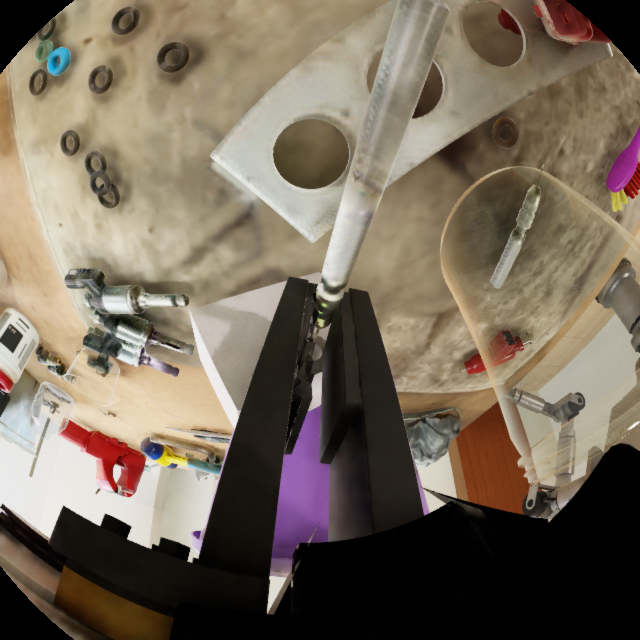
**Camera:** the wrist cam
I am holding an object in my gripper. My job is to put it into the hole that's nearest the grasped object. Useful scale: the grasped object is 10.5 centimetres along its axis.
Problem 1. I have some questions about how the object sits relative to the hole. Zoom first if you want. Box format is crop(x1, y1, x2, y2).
crop(260, 250, 380, 370)
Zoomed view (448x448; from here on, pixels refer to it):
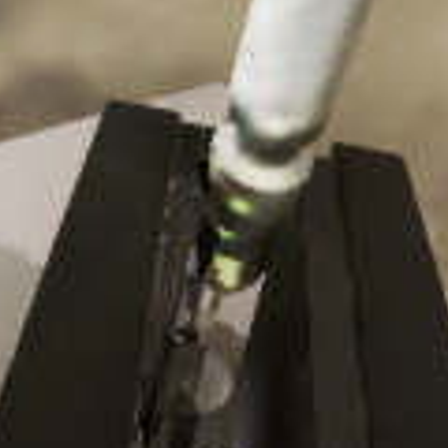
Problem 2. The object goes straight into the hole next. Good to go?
No. Swing the object's tail end 14 degrees farther from the camera, pivoting on its leading end. Shift the object 4.6 mm closer to the camera. Then guide it straight in.
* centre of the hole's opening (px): [192, 379]
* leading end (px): [204, 332]
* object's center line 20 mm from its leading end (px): [237, 232]
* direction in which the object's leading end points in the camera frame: [-0.16, 0.49, 0.85]
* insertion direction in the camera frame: [-0.19, 0.68, 0.71]
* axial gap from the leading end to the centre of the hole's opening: 2.2 mm
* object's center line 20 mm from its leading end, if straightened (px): [243, 192]
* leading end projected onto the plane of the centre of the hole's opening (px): [200, 346]
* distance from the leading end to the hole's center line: 4.6 mm
